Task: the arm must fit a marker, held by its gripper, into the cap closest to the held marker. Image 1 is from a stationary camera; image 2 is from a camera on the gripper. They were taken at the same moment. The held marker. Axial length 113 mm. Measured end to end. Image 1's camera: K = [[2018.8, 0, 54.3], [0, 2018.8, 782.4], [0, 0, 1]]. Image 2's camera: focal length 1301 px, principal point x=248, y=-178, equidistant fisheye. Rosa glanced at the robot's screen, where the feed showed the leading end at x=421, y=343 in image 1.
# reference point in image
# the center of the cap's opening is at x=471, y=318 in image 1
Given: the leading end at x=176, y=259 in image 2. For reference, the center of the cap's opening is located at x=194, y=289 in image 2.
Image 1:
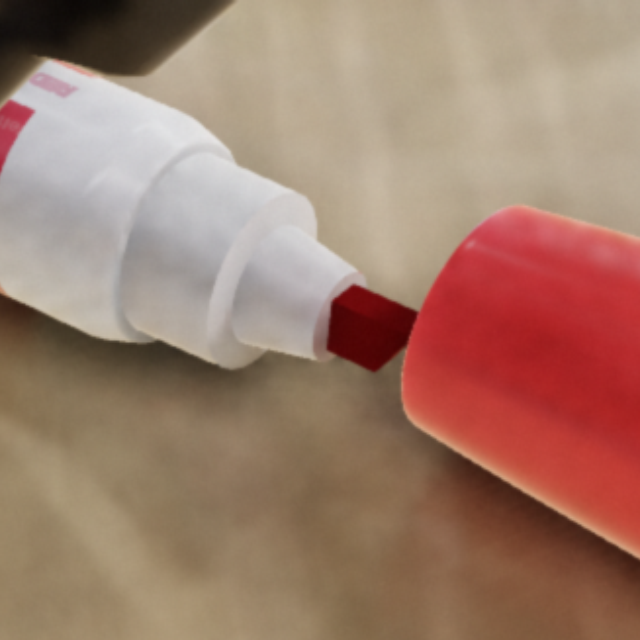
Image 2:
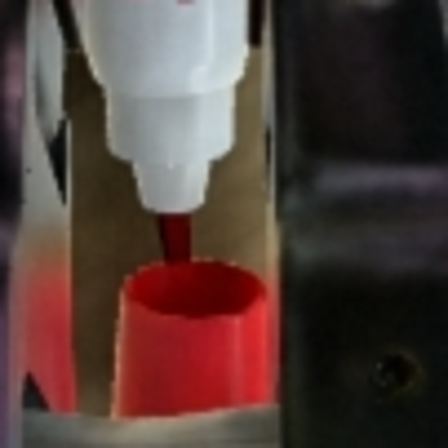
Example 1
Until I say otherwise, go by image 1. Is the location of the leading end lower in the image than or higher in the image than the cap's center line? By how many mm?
2.7 mm lower
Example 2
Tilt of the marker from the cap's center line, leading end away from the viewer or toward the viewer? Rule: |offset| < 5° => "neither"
neither
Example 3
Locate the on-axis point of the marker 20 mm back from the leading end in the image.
x=183, y=237
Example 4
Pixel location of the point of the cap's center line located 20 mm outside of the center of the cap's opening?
x=229, y=213
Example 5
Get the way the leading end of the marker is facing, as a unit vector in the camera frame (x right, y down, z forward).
[0.76, 0.47, -0.44]
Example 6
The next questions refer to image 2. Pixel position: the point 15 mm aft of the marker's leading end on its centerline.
x=171, y=128
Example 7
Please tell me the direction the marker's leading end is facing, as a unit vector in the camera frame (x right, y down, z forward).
[0.02, 0.99, 0.12]
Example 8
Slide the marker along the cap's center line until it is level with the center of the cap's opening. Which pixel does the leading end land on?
x=176, y=281
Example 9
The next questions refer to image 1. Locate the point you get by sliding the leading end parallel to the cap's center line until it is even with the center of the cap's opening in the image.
x=455, y=358
